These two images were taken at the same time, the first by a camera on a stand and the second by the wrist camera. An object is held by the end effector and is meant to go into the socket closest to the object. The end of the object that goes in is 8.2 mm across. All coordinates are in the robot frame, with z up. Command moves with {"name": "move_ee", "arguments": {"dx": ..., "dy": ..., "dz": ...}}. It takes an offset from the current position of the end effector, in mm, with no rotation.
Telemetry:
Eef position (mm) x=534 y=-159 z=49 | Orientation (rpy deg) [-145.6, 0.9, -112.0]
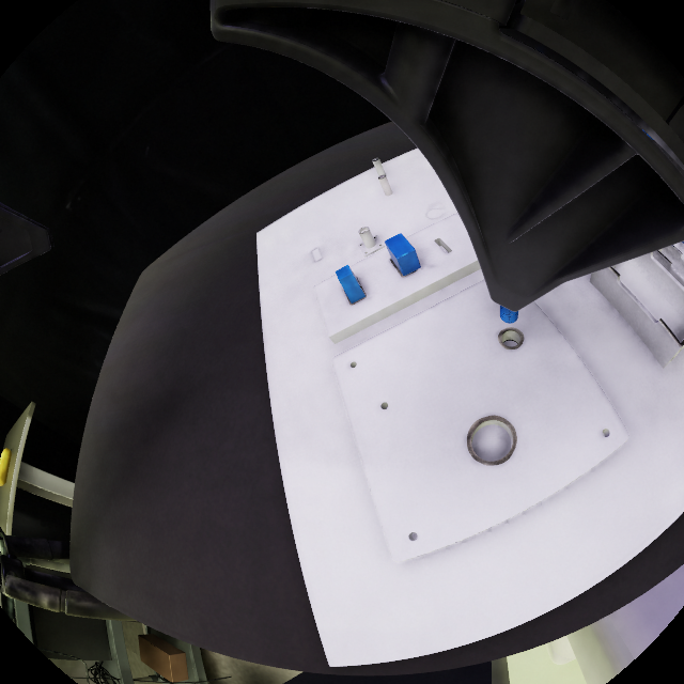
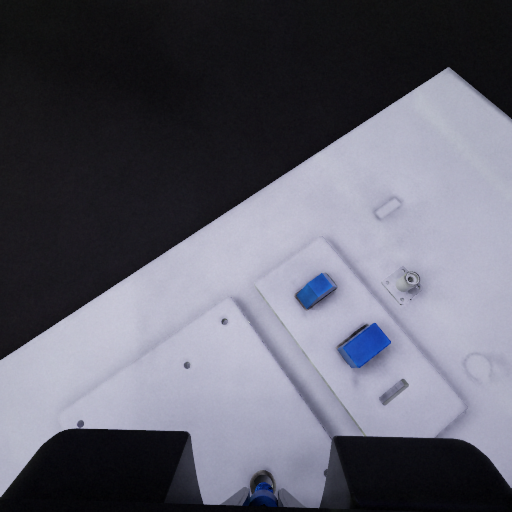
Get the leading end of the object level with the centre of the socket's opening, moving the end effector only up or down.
{"name": "move_ee", "arguments": {"dx": 0, "dy": 0, "dz": -16}}
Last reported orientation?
[-145.6, 0.9, -112.0]
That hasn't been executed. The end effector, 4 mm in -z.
{"name": "move_ee", "arguments": {"dx": 0, "dy": 0, "dz": -4}}
